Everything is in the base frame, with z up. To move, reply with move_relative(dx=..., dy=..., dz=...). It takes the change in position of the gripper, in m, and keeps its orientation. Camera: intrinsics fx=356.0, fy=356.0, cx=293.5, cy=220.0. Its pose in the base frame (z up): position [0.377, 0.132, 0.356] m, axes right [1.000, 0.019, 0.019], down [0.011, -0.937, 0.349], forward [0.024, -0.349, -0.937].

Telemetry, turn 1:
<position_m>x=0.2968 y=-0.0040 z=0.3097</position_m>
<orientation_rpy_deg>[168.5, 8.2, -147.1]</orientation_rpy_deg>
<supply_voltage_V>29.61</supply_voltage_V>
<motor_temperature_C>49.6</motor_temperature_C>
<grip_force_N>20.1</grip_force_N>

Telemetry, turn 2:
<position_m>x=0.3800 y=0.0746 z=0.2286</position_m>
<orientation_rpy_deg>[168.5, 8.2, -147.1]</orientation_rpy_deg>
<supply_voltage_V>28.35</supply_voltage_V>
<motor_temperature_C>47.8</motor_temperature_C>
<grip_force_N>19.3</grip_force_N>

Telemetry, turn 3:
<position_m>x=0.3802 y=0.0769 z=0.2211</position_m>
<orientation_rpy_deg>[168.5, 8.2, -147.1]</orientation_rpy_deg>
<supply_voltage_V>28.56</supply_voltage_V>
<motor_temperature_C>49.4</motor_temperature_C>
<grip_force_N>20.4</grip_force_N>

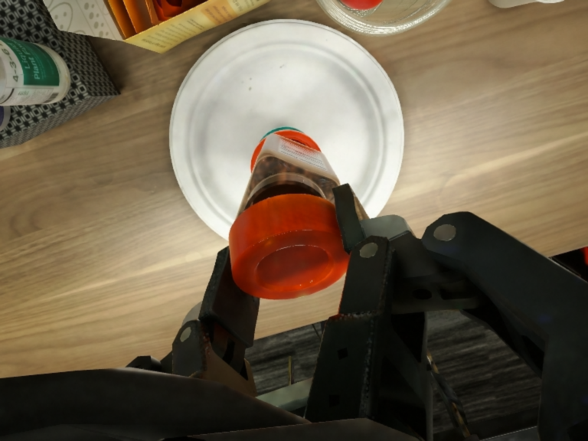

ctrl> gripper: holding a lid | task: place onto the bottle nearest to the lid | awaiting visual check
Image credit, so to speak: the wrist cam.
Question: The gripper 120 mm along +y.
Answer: move_relative(dx=0.0000, dy=0.1200, dz=0.0000)

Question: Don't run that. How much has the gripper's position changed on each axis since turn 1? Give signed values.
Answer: x=0.0834 y=0.0809 z=-0.0886

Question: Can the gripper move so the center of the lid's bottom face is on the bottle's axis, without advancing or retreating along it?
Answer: move_relative(dx=0.0000, dy=0.0000, dz=0.0000)
